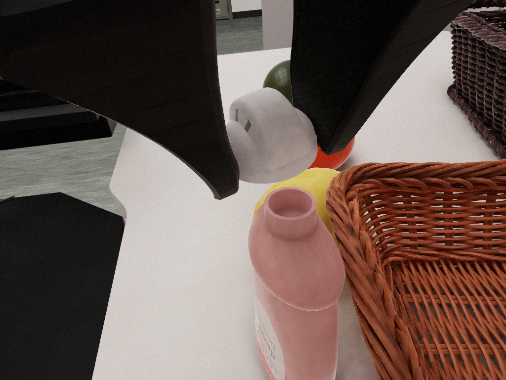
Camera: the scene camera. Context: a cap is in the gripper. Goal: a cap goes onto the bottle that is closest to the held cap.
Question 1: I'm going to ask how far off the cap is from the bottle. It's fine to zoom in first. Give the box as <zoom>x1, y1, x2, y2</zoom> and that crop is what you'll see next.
<zoom>160, 30, 420, 290</zoom>
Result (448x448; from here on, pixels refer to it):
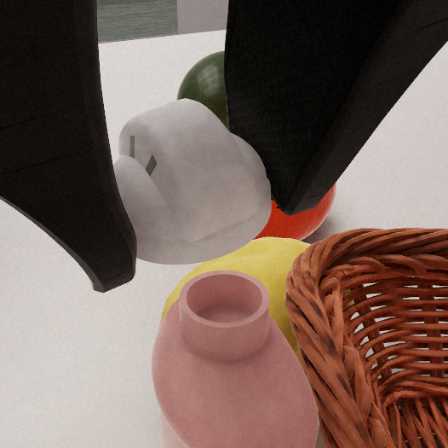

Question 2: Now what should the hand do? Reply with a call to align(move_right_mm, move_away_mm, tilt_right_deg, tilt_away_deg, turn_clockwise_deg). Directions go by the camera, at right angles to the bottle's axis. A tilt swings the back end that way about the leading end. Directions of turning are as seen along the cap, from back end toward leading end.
align(6.3, 8.3, 5, 4, 0)
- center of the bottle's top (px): [223, 297]
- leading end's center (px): [189, 215]
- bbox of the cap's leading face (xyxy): [110, 171, 270, 268]
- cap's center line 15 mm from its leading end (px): [177, 138]
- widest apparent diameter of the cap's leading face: 163 px
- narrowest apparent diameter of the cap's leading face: 95 px
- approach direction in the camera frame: [0.06, 0.80, 0.60]
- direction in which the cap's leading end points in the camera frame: [0.16, 0.74, 0.65]
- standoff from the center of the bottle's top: 25.3 mm
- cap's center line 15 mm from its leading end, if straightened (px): [186, 134]
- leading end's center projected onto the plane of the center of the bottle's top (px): [193, 323]
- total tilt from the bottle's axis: 7°
